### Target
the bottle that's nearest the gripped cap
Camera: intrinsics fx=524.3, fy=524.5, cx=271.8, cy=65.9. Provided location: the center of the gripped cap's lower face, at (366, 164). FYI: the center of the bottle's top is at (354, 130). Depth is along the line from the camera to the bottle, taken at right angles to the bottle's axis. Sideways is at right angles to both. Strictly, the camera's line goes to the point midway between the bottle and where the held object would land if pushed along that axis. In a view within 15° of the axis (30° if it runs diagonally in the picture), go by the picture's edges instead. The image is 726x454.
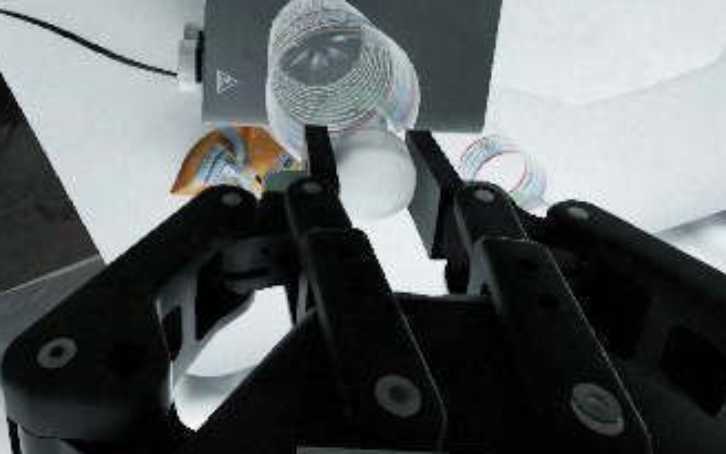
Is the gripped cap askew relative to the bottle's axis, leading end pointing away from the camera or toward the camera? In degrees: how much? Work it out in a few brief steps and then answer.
If it were straight, the gripped cap would be seen about 26° from end-on
It's seen about 35° from end-on
Its tail end leans 35 - 26 = 9° away from the camera, so its leading end points toward the camera
=> toward, 9 degrees
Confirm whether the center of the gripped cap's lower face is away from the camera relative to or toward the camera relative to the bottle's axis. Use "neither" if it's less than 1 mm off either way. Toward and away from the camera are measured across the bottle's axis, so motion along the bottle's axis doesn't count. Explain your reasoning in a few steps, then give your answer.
Leading end at (366, 164), bottle at (354, 130)
Gap along the axis ≈ 20.4 mm
Pushed straight on, it lands at (356, 139)
Its miss has a component of 9.4 px away from the camera
Scale that way ≈ 2.73 px/mm
Offset = 9.4 / 2.73 = 3.4 mm
=> away
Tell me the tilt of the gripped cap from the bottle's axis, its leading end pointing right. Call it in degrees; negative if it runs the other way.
+4
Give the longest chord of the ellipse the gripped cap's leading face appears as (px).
89 px
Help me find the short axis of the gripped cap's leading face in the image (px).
74 px
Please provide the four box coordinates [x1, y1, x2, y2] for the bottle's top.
[314, 91, 395, 168]
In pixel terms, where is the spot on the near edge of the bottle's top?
(340, 93)
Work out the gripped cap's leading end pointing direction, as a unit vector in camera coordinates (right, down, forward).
[0.01, -0.40, 0.92]
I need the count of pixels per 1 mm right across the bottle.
2.9
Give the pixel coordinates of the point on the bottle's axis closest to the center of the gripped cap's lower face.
(364, 154)
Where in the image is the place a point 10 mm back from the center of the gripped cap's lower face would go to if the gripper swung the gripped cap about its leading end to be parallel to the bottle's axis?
(371, 179)
